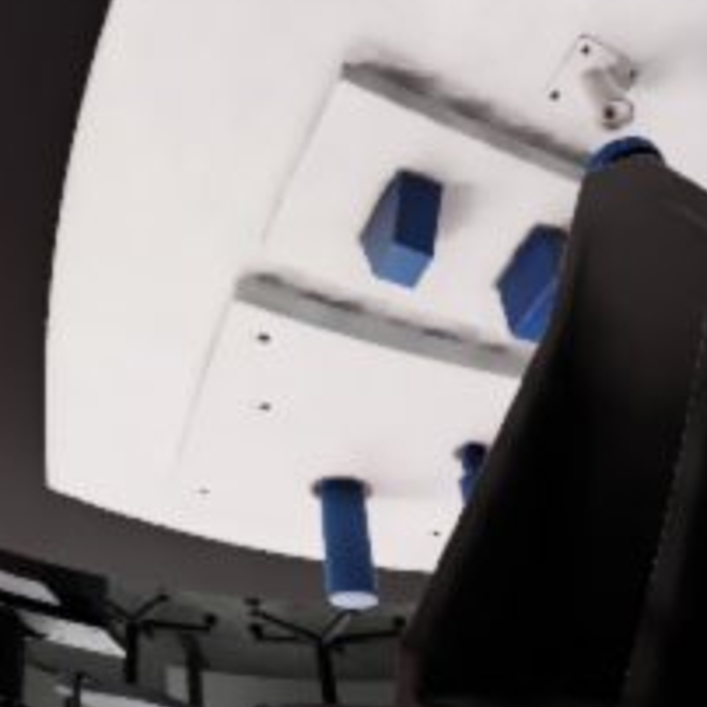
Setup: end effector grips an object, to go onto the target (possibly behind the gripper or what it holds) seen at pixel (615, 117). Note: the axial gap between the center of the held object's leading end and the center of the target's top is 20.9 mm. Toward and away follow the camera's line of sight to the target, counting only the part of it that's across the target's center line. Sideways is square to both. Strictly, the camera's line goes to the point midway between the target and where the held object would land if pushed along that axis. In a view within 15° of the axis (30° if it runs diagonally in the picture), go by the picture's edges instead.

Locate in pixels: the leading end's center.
(622, 169)
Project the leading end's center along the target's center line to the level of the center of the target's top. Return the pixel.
(586, 111)
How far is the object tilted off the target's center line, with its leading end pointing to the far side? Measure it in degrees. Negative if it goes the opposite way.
-4
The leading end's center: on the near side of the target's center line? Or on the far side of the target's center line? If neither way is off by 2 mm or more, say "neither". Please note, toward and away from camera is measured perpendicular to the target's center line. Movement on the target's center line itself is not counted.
near side
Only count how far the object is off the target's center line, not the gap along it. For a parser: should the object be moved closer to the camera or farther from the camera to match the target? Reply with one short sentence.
It should be moved farther from the camera.
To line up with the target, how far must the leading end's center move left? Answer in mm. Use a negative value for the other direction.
-4
